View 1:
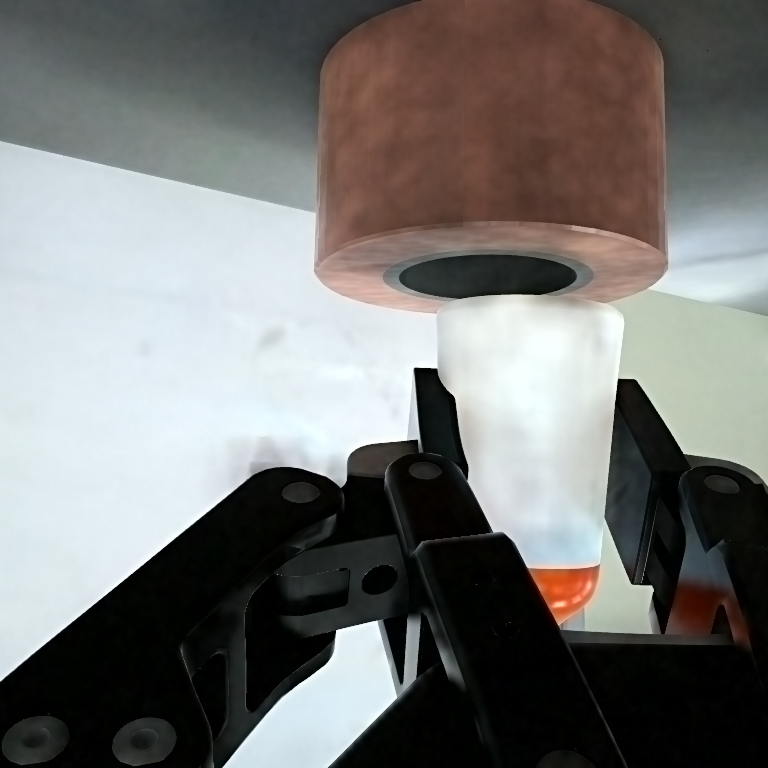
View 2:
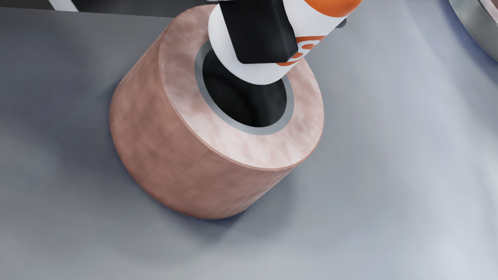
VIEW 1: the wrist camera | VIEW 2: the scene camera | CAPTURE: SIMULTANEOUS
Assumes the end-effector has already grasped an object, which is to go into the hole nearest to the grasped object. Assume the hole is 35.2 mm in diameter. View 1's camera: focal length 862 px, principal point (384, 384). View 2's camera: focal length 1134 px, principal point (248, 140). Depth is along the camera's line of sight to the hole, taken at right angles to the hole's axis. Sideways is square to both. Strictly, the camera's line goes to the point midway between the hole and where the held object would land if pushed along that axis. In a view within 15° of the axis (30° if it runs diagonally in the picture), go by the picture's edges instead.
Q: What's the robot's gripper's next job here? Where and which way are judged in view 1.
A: Swing the object's tail end 2° to the right and 4° toward the viewer, pivoting on its leading end. Move the object 8.1 mm to the left and 9.1 mm away from the viewer. Then guide it straight in.
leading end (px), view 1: (528, 308)
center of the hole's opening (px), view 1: (486, 279)
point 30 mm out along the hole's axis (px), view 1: (486, 428)
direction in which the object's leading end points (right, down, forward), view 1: [0.05, -1.00, 0.06]
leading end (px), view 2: (246, 43)
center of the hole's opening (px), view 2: (245, 84)
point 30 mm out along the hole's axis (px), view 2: (290, 39)
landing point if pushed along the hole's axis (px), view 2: (235, 55)
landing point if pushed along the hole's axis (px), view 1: (528, 266)
